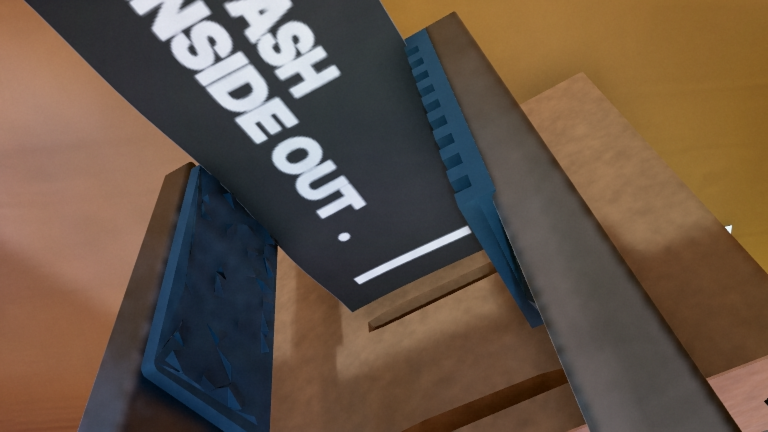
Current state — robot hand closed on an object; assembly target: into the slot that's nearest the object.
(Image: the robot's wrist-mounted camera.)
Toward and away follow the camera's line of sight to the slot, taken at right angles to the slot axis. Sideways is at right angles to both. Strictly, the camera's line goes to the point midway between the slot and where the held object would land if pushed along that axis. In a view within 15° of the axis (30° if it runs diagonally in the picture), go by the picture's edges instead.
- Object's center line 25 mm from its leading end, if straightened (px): (373, 203)
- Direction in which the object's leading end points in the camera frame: [0.46, 0.58, 0.67]
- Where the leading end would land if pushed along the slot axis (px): (445, 295)
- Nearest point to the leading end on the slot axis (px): (433, 267)
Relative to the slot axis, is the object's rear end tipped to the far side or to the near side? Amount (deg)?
4 degrees to the near side
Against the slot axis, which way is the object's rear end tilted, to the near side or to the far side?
Near side
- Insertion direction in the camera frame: [0.49, 0.62, 0.62]
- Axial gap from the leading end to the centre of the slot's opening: 8.4 mm
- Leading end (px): (429, 275)
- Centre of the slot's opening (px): (448, 287)
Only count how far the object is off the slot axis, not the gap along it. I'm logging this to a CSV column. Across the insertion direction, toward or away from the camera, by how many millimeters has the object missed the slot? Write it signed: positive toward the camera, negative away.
1.2
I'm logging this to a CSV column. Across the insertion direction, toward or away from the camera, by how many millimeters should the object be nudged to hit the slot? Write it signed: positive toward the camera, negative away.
-1.2
